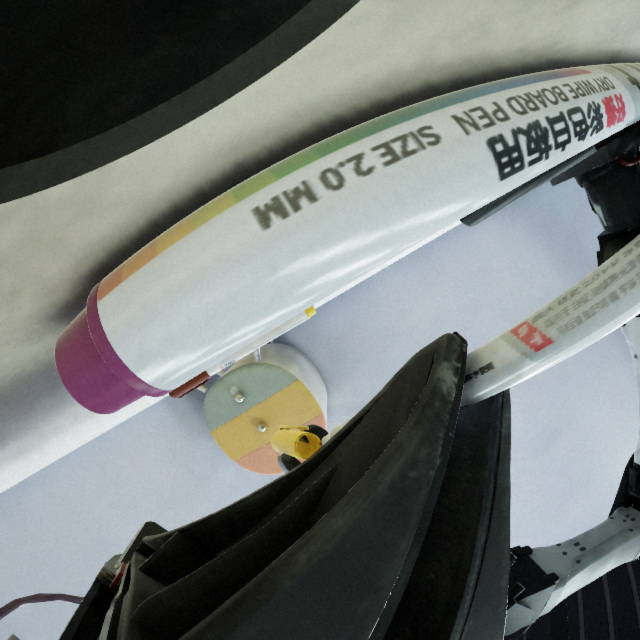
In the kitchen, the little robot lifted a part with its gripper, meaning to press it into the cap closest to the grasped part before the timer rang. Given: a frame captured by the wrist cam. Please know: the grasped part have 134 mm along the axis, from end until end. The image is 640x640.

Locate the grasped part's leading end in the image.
(320, 444)
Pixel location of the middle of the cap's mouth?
(308, 446)
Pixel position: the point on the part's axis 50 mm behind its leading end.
(421, 403)
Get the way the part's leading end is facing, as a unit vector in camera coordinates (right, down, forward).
[-0.49, 0.49, 0.72]
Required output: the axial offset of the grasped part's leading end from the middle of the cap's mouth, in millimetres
6.6 mm
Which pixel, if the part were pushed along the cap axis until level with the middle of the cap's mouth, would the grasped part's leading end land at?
(314, 443)
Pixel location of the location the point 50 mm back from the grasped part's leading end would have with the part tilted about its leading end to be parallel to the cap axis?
(399, 452)
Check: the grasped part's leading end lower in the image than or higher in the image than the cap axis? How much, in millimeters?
higher, 1.6 mm
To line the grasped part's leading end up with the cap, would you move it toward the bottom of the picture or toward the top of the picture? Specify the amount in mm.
down, 1.6 mm
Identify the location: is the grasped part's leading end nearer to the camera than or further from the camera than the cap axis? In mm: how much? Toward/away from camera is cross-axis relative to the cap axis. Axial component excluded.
further, 2.3 mm
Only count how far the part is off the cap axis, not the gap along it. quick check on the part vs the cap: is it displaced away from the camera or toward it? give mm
away from the camera, 2.3 mm
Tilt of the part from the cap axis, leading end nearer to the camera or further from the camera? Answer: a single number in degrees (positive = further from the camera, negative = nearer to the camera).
-7
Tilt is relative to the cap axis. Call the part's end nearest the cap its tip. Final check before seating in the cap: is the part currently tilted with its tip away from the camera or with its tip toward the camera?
It is tilted with its tip 7° toward the camera.
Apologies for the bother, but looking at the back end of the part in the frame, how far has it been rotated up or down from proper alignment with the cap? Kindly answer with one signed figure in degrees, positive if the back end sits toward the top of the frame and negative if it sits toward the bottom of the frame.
+15°
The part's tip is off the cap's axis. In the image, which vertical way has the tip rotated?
Down
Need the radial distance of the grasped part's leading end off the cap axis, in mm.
2.7 mm
